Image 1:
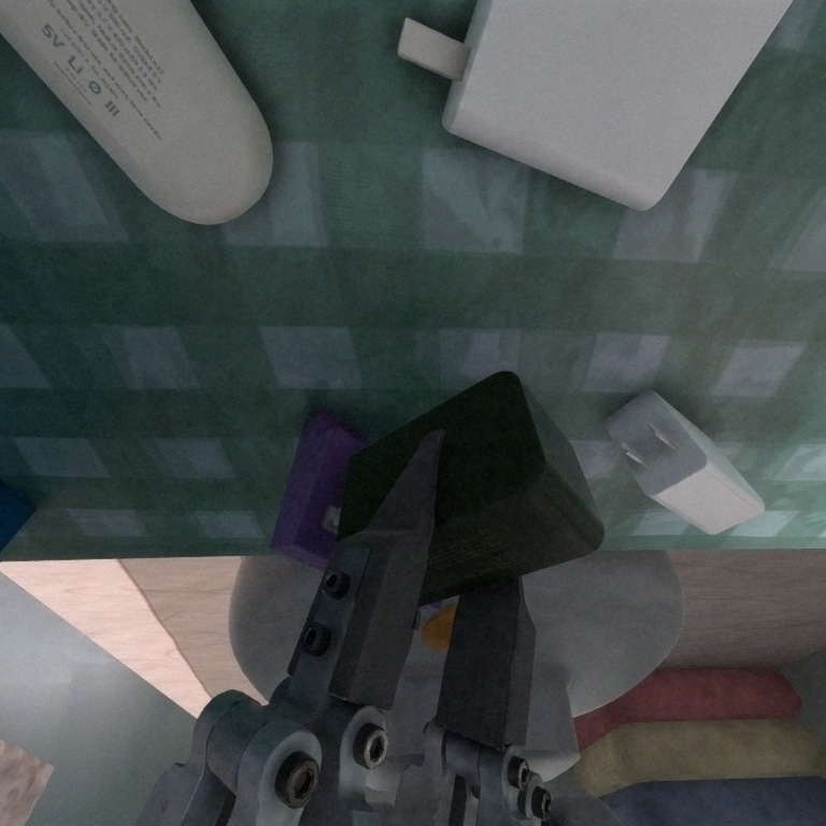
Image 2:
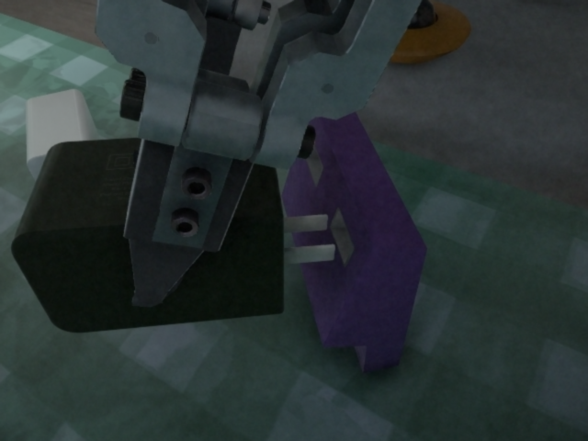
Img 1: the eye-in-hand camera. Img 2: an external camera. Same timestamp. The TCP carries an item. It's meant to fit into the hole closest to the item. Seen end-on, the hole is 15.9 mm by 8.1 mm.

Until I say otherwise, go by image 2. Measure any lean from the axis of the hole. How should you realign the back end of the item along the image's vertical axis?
Tilt it up

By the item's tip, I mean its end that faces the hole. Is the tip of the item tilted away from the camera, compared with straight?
No

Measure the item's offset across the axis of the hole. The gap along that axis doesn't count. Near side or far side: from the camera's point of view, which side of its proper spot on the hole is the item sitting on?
Near side

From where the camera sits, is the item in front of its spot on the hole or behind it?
in front

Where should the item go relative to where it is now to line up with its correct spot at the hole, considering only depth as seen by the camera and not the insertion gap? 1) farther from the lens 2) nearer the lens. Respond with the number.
1
